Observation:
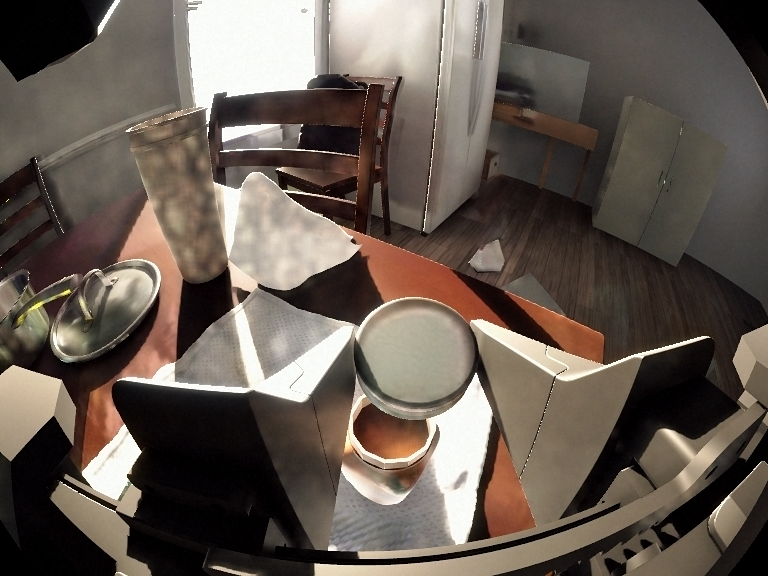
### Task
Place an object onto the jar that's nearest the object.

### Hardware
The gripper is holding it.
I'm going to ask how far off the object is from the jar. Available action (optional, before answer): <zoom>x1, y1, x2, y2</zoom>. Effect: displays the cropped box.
<zoom>300, 270, 520, 490</zoom>
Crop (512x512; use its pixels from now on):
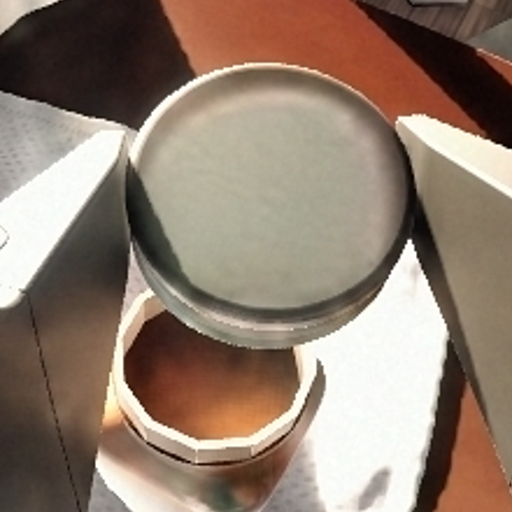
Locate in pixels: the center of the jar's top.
[215, 354]
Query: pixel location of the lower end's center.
[266, 217]
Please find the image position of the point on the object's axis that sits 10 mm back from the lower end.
[271, 188]
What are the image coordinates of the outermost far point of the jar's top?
[232, 270]
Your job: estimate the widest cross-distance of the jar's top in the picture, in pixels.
203
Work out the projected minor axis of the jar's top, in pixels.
179
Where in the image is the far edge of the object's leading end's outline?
[283, 106]
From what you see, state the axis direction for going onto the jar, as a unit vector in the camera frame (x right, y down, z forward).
[-0.04, 0.76, 0.65]
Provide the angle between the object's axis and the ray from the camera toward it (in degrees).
25.3
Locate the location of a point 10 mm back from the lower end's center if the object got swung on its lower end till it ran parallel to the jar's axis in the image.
[274, 177]
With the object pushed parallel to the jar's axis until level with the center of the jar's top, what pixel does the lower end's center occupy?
[248, 301]
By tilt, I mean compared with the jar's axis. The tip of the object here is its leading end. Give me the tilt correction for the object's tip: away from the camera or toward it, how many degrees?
Toward the camera, 10.8°
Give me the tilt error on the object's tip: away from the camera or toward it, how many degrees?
Away from the camera, 10.8°
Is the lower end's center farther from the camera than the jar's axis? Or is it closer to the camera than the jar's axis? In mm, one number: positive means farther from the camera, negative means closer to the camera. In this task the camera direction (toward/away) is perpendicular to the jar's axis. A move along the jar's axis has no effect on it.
11.9
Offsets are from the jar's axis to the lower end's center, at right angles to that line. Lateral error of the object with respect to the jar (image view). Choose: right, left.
Right
